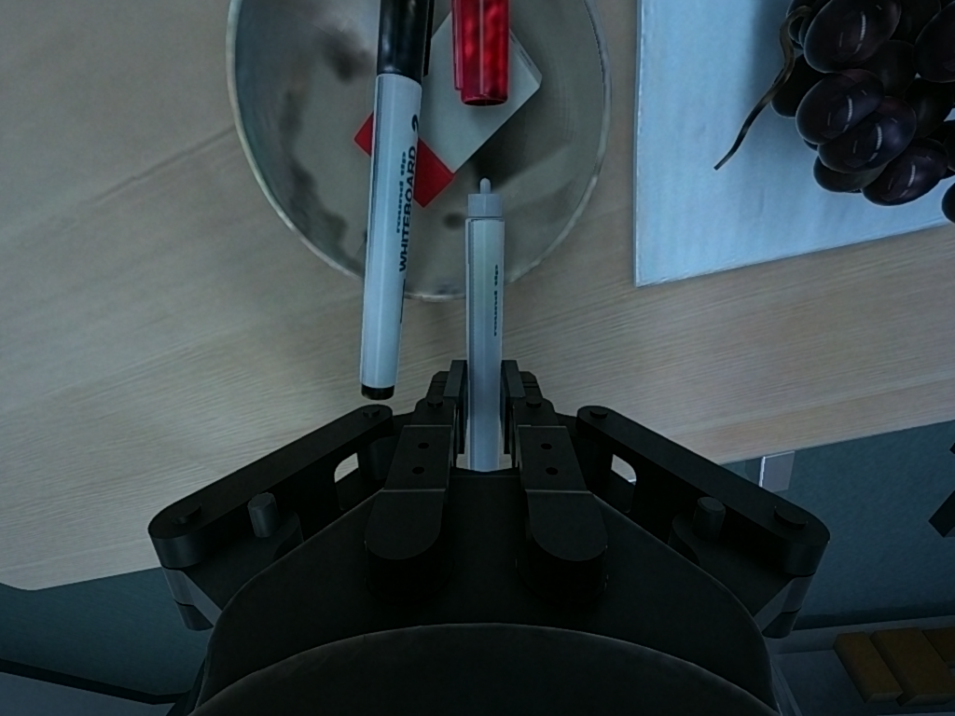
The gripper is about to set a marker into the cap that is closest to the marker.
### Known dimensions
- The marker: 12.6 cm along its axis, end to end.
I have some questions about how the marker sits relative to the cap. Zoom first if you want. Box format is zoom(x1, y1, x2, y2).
zoom(360, 50, 640, 330)
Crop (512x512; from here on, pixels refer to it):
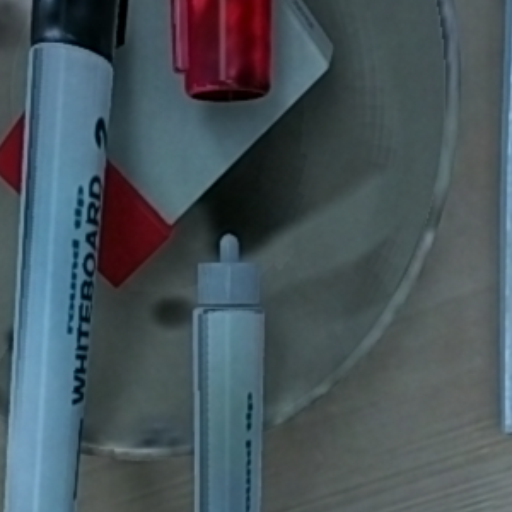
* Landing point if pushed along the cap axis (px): x=228, y=93
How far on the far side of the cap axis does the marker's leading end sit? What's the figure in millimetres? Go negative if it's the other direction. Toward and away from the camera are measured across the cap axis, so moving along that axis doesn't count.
-2.2
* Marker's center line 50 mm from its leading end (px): x=227, y=497
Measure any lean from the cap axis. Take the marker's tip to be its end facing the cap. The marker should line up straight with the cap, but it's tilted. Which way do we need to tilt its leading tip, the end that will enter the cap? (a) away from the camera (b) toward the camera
b
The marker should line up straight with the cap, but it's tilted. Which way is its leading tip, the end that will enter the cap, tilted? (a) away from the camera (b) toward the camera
a
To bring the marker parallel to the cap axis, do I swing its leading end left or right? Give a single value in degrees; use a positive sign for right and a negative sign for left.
-1
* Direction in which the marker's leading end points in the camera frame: [0.00, -0.94, -0.35]
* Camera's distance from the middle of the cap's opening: 14.7 cm
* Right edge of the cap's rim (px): x=264, y=95
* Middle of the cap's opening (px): x=227, y=95
